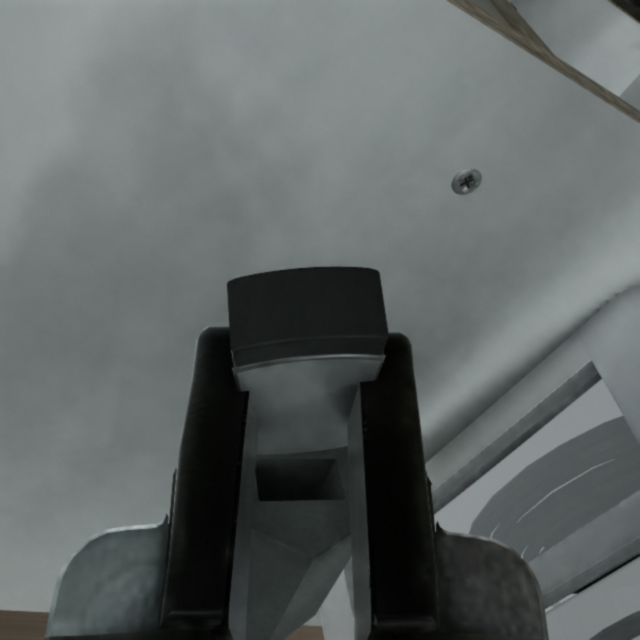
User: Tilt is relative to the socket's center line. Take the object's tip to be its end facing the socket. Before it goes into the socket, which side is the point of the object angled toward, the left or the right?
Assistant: It's angled toward the right.

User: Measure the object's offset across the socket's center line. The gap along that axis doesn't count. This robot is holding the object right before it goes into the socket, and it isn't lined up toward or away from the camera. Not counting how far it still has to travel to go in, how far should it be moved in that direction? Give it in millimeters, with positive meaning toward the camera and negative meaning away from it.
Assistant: -6 mm

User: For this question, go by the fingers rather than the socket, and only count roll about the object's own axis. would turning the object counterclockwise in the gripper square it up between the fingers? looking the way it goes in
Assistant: no

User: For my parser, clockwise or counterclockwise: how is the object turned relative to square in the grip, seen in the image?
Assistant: counterclockwise

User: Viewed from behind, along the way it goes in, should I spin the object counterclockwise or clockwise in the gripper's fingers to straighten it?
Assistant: clockwise

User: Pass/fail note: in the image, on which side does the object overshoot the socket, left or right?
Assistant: Left

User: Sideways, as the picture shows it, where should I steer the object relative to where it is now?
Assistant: Further right

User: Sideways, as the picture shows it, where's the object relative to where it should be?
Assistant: Too far left

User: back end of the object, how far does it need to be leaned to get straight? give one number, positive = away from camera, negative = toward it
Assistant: +27°

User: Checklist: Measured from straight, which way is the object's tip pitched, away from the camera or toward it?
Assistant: The tip is pitched 27° away from the camera.
